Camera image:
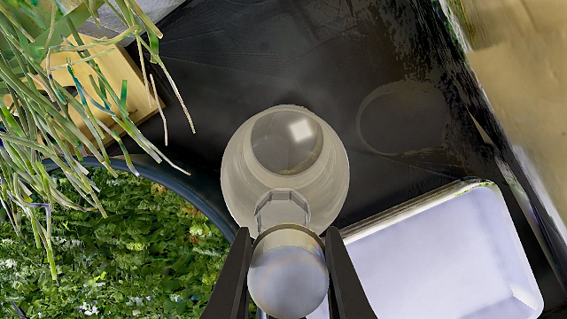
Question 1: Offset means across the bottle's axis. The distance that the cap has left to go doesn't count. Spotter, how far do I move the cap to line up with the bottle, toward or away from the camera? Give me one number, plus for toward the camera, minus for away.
+11 mm
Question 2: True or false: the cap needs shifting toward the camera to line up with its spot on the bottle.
True
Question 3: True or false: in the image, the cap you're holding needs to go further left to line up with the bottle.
True
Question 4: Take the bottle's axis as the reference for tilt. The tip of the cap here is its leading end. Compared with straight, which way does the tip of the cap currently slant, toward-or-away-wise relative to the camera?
Away from the camera
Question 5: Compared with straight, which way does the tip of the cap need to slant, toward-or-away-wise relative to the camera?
Toward the camera
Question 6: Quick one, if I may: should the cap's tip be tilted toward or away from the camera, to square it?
Toward
